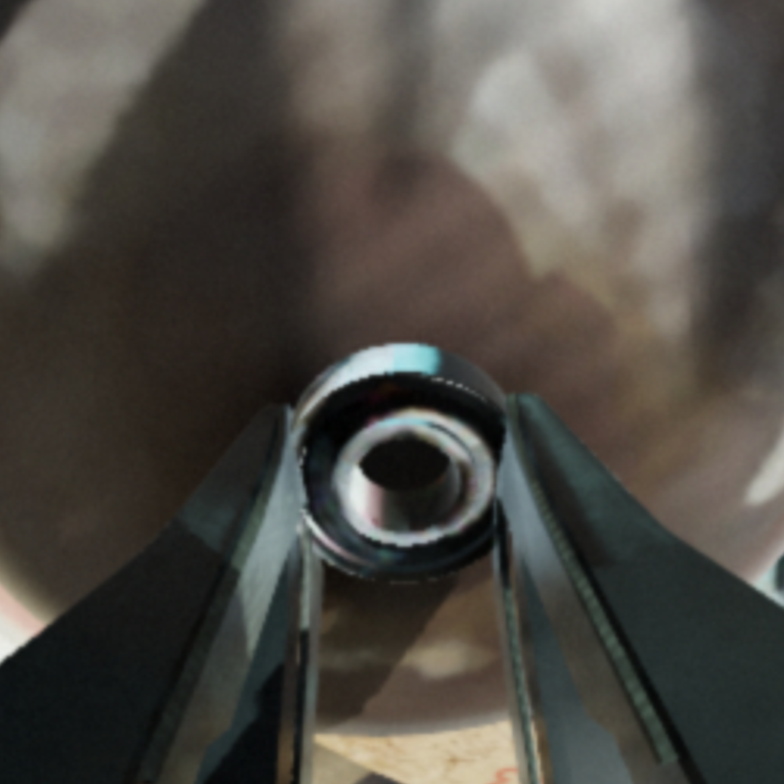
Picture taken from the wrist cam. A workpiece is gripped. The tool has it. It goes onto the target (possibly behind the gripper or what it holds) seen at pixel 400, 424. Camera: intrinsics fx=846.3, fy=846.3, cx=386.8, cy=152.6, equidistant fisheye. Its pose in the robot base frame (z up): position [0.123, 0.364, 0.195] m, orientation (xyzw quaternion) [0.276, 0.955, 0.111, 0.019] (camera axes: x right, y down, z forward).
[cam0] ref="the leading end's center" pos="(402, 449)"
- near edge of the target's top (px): (376, 116)
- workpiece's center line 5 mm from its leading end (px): (404, 469)
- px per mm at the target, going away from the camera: 6.8
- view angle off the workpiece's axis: 28°
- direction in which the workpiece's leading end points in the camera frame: [-0.01, -0.14, 0.99]
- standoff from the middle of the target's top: 3.6 mm
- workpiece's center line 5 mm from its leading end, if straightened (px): (404, 472)
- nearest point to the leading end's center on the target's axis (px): (401, 439)
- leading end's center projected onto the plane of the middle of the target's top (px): (401, 433)
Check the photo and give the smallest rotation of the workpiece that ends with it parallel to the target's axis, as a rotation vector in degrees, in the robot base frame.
[-5, 2, 0]
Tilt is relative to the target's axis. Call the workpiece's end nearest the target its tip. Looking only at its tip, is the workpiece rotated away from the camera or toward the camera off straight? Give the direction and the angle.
Away from the camera, 5°
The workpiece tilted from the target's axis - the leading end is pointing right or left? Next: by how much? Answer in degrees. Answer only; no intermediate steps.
0°
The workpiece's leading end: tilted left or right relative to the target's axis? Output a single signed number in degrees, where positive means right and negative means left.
0
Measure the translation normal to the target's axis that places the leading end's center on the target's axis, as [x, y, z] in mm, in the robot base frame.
[-0.6, -1.3, 0.0]
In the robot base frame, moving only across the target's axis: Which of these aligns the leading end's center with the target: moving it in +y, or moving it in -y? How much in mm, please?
1.3 mm -y
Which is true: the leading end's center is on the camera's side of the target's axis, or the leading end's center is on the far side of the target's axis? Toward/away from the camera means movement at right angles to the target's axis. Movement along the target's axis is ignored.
far side
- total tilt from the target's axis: 5°
